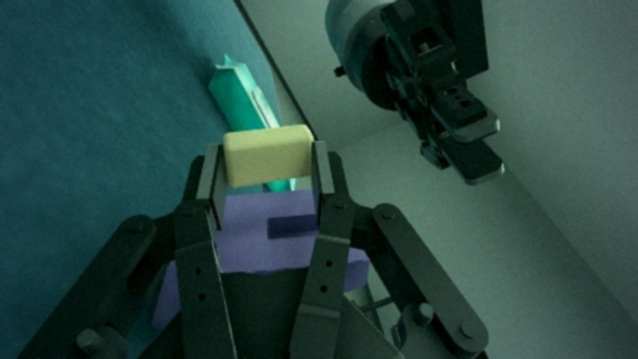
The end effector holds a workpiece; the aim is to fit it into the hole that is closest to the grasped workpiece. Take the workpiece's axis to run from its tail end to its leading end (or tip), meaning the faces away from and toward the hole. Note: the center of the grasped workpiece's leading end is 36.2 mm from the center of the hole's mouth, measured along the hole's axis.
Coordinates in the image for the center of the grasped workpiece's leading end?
x=270, y=175
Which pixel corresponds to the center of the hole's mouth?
x=304, y=225
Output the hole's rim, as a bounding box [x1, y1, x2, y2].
[265, 211, 344, 239]
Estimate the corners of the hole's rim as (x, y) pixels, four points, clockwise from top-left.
x=265, y=218, x=339, y=211, x=344, y=232, x=265, y=239
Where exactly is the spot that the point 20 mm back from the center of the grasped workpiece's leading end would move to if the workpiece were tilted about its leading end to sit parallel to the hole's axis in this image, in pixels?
x=266, y=142
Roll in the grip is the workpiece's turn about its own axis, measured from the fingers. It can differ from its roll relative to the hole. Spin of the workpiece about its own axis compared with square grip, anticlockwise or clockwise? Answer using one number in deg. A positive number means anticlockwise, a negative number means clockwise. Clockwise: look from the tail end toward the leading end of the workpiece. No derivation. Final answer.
11
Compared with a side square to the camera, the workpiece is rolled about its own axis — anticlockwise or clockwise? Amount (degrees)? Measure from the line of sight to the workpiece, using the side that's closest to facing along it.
anticlockwise, 8°
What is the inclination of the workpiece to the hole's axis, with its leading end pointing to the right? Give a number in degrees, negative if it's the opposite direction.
-1
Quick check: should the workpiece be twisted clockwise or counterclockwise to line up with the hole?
clockwise
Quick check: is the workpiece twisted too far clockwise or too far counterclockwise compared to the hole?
counterclockwise
